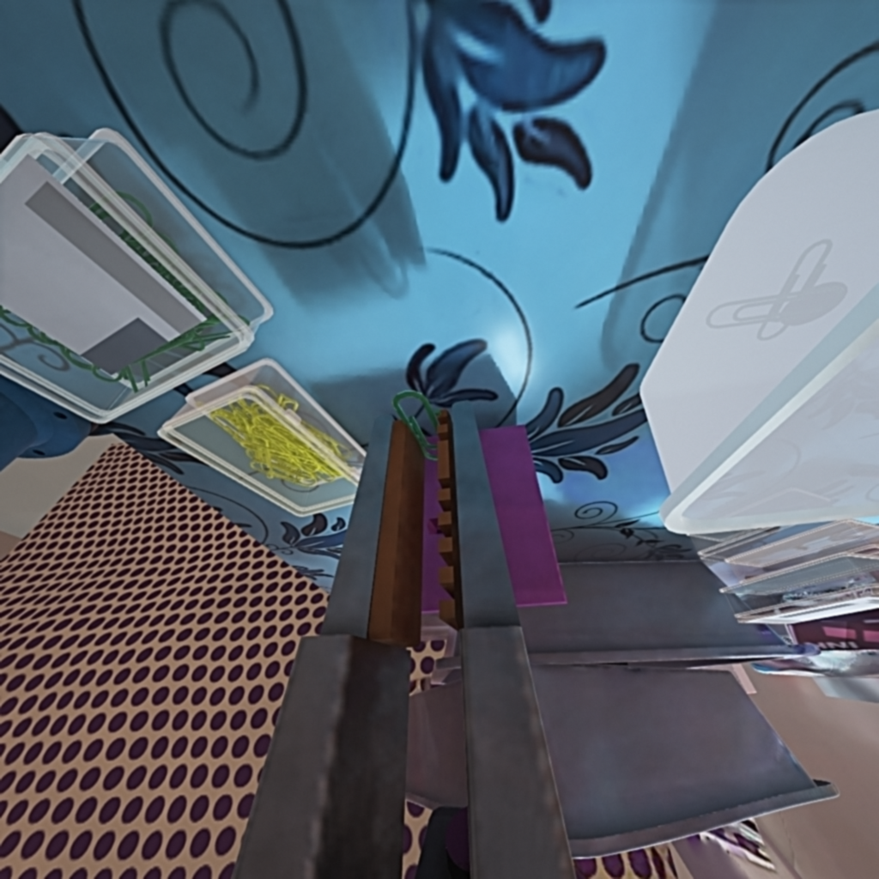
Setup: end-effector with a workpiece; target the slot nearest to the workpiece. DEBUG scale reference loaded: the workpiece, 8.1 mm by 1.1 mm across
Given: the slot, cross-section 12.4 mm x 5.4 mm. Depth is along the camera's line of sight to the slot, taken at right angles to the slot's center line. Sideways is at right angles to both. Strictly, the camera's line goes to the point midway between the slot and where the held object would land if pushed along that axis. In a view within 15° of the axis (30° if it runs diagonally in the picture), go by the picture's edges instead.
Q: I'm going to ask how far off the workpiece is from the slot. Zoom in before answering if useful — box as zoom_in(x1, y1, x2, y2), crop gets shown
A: zoom_in(340, 390, 550, 600)
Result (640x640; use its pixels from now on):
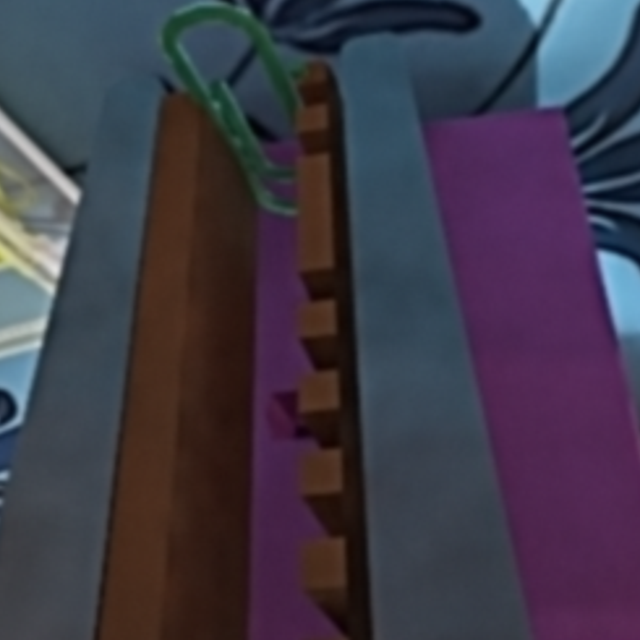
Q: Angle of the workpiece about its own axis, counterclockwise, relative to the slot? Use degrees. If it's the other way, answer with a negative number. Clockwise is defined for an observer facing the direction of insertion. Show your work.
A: Across its leading end, its midline runs from [278, 214] to [346, 205]
Matched to the slot, that would run from [278, 214] to [346, 204]
So it's rolled about 1° clockwise
Answer: -1
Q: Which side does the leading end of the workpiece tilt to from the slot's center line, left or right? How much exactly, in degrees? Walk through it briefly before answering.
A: Leading end at [312, 209]
20 mm back along its center line: [251, 89]
If it were straight, that would be at [267, 82]
The difference has a component of 17.7 px left
At about 15.0 px/mm, that's 17.7 / 15.0 = 1.2 mm
Its back end leans asin(1.2 / 20) = 3° that way, so its leading end points right
Answer: 3° right
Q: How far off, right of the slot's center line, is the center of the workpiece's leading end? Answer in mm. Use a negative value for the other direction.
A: 7.5
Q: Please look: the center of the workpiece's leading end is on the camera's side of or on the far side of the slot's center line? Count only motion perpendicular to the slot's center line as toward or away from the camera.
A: far side
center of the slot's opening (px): [320, 411]
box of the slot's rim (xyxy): [265, 382, 377, 441]
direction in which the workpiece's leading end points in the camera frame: [0.21, 0.46, 0.86]
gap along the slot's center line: 32.2 mm
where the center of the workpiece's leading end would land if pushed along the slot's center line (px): [353, 326]
